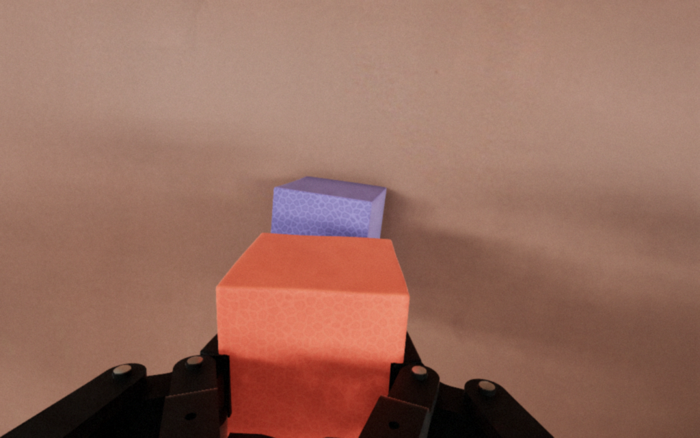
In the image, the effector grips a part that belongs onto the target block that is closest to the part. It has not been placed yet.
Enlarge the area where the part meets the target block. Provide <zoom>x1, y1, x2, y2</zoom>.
<zoom>190, 70, 480, 360</zoom>
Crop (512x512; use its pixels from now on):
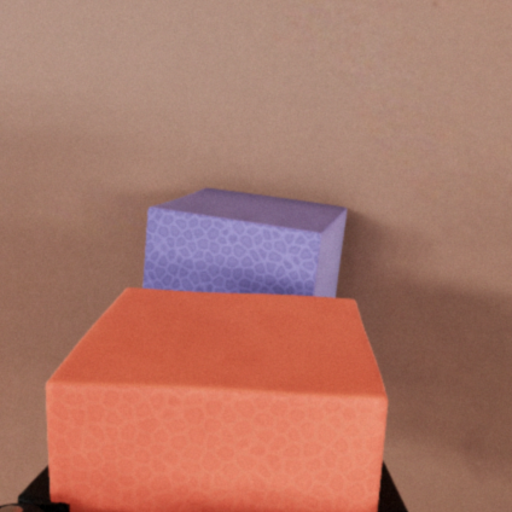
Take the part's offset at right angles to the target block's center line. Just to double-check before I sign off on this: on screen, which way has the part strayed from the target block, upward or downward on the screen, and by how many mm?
Downward, 12.5 mm
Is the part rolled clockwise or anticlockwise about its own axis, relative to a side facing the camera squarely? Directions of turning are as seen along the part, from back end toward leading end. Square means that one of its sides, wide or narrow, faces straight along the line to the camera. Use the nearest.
Anticlockwise
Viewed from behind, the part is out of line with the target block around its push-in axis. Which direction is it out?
Counterclockwise
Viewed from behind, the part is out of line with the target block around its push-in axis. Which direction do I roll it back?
Clockwise
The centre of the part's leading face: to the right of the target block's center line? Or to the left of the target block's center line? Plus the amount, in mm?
Right, 17.4 mm
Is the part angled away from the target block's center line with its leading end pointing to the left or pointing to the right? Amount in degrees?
Left, 11.8°
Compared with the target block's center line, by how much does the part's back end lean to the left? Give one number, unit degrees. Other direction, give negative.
-11.8
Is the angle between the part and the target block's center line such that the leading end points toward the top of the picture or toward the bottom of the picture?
Up
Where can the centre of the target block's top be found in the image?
(223, 306)
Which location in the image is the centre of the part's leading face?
(236, 398)
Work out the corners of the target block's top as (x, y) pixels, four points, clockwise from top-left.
(145, 205), (322, 232), (299, 407), (134, 373)
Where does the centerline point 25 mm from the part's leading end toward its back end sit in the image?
(228, 445)
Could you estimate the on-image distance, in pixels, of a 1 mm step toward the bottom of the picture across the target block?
2.9
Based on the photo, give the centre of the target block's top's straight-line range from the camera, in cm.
22.6 cm
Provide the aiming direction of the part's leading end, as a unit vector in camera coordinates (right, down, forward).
[0.02, -0.24, 0.97]
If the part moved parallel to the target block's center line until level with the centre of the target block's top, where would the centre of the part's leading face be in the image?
(273, 346)
